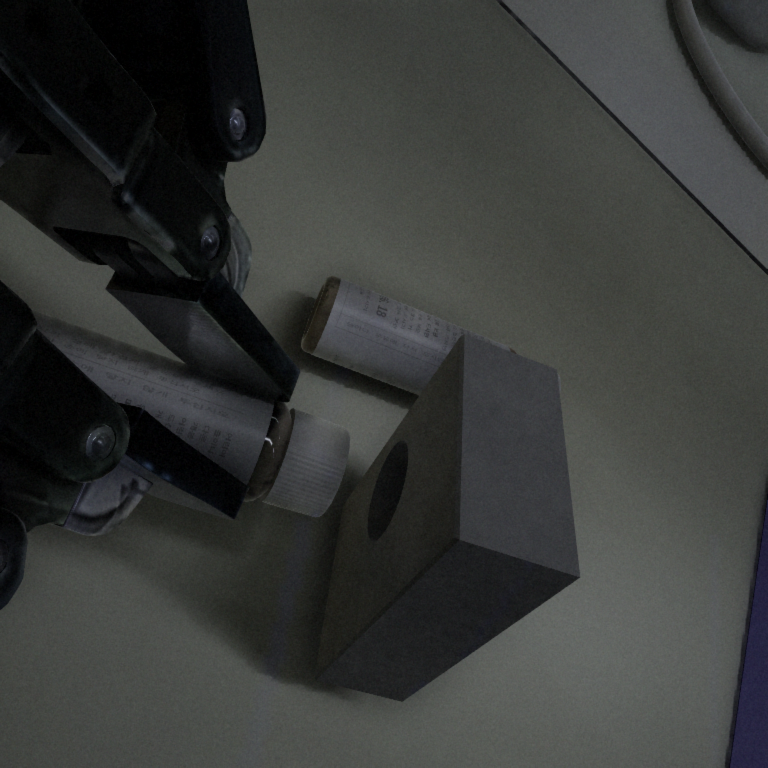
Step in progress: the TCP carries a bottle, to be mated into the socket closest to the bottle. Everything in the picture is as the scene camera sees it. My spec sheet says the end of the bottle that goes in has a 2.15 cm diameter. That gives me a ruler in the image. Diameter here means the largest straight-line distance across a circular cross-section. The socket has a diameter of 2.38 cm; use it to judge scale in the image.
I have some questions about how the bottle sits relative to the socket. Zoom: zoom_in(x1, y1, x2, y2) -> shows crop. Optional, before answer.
zoom_in(120, 240, 530, 650)
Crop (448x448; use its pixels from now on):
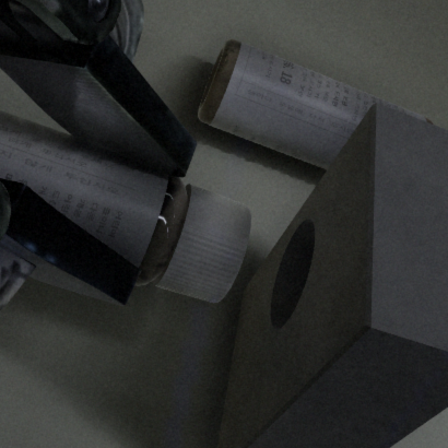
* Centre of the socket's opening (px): (291, 273)
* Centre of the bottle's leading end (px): (232, 254)
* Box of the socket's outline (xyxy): [270, 219, 314, 328]
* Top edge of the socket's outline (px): (308, 219)
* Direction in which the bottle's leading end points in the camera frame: [0.90, 0.34, 0.27]
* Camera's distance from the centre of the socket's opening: 15.5 cm
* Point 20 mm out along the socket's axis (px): (201, 244)
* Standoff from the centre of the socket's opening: 13.3 mm
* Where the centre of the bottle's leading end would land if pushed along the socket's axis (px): (291, 273)
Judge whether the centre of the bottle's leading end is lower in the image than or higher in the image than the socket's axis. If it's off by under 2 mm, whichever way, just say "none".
none
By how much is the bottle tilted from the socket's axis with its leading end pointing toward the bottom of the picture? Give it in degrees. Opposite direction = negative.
0
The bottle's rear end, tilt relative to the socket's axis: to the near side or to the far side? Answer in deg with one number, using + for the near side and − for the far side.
4
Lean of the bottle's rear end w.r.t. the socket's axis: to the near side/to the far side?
Near side
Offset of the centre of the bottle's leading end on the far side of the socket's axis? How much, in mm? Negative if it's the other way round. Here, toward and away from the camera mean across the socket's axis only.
0.1
